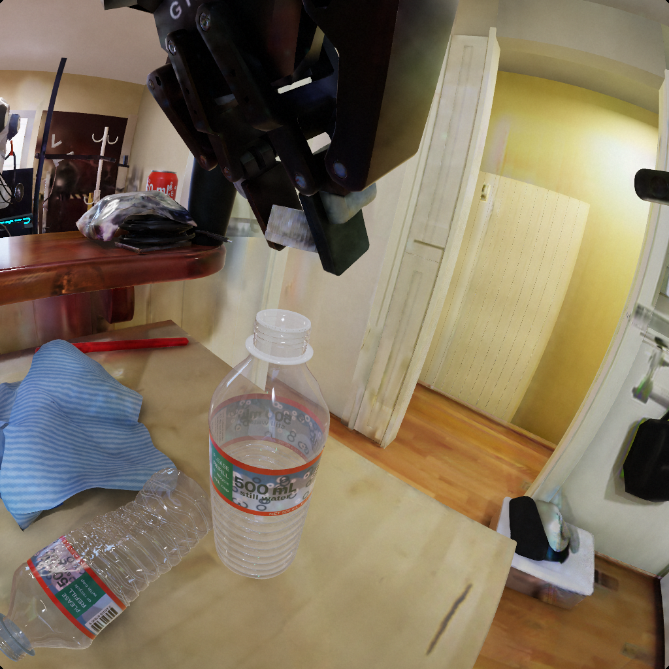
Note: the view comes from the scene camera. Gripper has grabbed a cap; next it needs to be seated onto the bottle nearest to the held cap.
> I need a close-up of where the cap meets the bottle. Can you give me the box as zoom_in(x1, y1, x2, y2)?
zoom_in(210, 200, 390, 380)
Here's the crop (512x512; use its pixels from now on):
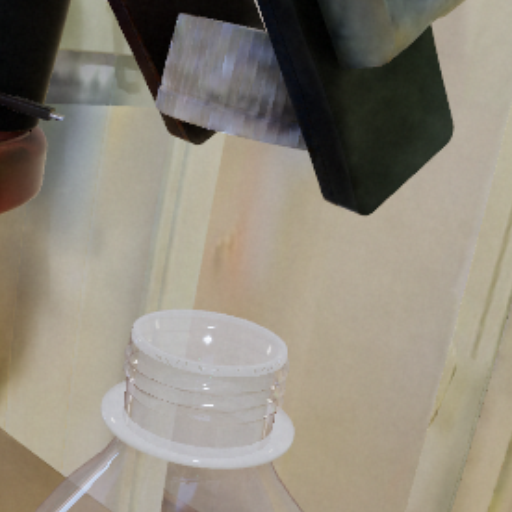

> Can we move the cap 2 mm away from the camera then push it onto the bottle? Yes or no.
No. That move goes the wrong way. Swing the cap's top 3° left, pivoting on its leading end. Move the cap 2 mm towards the camera. Then guide it straight on.

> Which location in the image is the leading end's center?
(253, 128)

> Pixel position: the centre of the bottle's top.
(211, 336)

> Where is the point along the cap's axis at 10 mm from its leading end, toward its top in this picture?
(270, 63)

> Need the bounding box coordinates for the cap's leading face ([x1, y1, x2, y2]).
[154, 104, 351, 155]

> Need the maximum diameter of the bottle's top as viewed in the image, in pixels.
157

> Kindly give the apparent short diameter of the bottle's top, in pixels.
55

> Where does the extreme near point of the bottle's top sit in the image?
(205, 366)

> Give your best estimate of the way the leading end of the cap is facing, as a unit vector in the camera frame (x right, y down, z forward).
[-0.26, 0.90, 0.34]

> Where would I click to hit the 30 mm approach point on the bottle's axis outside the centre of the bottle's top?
(245, 150)

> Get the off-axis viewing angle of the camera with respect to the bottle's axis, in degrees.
70

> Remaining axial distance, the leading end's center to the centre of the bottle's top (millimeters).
33 mm

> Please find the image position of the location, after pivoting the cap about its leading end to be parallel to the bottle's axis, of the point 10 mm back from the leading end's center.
(266, 63)

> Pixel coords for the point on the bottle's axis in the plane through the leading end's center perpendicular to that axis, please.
(249, 128)

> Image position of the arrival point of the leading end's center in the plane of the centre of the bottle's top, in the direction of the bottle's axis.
(215, 334)
